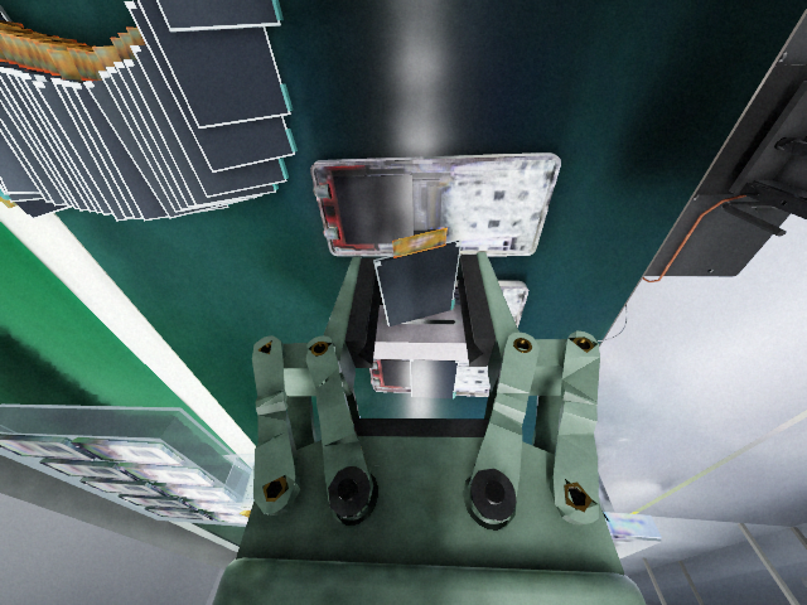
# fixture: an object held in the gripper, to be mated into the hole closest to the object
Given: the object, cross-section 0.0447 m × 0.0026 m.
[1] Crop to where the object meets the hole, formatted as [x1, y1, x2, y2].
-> [340, 210, 500, 370]
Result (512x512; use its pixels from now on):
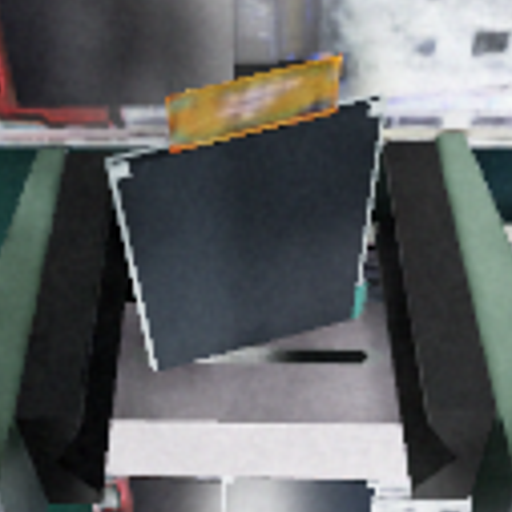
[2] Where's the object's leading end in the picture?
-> (259, 341)
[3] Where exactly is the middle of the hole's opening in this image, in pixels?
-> (256, 356)
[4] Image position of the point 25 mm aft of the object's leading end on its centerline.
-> (256, 270)
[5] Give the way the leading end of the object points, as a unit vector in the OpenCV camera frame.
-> [0.08, 0.55, 0.83]
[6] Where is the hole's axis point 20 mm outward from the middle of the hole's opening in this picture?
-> (254, 317)
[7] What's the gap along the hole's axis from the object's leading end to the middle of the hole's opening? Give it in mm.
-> 1.8 mm
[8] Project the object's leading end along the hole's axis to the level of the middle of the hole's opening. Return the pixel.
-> (259, 344)
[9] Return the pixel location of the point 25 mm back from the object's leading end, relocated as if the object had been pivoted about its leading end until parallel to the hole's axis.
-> (256, 289)
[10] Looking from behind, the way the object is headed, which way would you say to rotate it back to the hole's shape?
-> Clockwise.
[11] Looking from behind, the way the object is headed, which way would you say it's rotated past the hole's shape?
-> Counterclockwise.
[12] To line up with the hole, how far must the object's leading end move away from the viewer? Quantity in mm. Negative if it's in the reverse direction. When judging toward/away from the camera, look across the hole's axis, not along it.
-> -2.5
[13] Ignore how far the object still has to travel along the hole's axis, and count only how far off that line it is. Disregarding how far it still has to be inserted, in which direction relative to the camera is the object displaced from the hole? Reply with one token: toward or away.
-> away
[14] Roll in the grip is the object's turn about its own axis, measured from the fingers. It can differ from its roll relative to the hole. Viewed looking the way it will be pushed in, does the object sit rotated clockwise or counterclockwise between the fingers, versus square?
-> counterclockwise
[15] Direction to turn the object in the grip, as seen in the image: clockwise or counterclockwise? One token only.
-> clockwise
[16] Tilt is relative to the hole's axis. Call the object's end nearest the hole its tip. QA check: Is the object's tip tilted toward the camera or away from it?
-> The tip is tilted 9° toward the camera.
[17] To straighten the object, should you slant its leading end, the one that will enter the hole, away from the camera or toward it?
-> away
